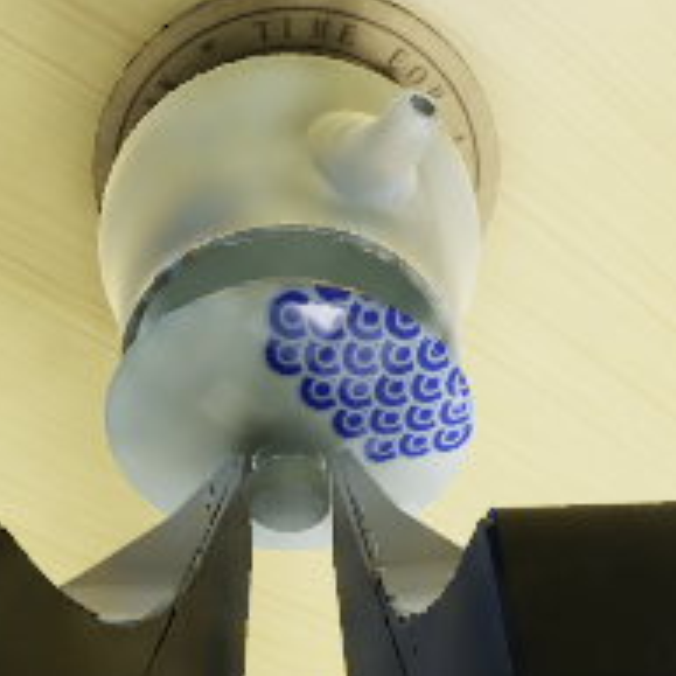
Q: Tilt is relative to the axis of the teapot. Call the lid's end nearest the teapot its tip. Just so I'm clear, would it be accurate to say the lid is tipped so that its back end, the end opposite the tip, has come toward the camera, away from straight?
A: No
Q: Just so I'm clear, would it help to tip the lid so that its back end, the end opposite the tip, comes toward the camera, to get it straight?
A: Yes
